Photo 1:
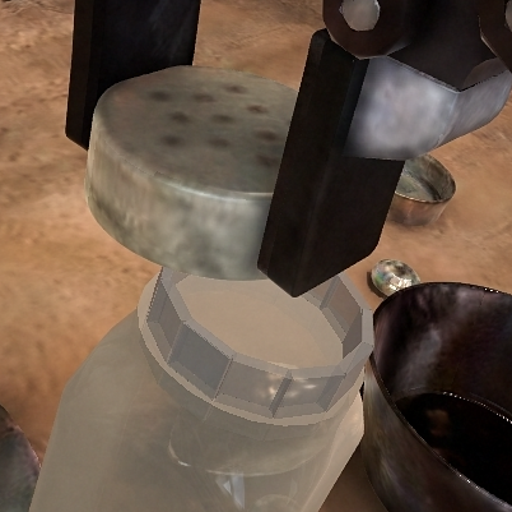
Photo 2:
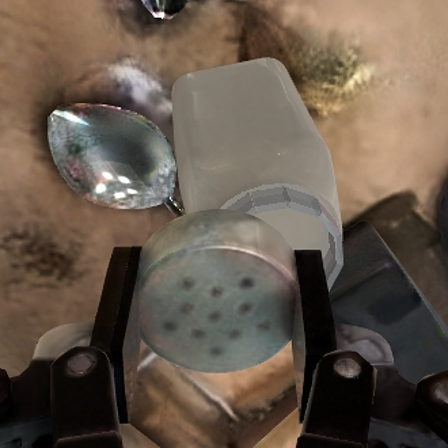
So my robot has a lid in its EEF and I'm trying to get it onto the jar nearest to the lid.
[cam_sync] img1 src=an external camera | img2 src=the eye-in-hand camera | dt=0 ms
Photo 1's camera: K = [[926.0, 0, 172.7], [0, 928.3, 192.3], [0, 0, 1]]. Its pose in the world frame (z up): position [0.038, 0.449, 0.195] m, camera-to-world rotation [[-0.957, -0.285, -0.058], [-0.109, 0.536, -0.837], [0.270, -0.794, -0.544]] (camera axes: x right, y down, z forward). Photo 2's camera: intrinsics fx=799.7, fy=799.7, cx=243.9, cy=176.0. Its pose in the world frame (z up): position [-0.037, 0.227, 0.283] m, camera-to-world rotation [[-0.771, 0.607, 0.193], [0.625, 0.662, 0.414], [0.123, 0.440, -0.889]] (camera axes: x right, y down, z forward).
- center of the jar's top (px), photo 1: [269, 294]
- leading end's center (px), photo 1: [208, 206]
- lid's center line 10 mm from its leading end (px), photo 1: [219, 153]
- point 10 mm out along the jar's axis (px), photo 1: [291, 245]
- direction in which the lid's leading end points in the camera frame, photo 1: [-0.16, 0.83, 0.54]
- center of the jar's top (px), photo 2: [278, 261]
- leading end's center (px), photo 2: [216, 273]
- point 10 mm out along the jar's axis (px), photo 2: [285, 282]
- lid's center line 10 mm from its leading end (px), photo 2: [216, 298]
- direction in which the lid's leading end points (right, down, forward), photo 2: [-0.02, -0.50, 0.87]
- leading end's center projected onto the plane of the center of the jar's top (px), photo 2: [214, 262]
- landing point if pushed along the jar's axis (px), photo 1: [199, 230]
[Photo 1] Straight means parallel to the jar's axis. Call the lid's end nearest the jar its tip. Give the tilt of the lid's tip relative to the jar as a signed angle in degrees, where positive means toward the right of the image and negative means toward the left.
+7°
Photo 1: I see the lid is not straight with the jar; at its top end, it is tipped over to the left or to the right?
It is tipped to the left.
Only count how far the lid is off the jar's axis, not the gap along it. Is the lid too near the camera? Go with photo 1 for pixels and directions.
No
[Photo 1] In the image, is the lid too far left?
Yes
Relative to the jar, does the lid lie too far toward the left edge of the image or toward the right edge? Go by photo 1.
It lies too far toward the left edge.
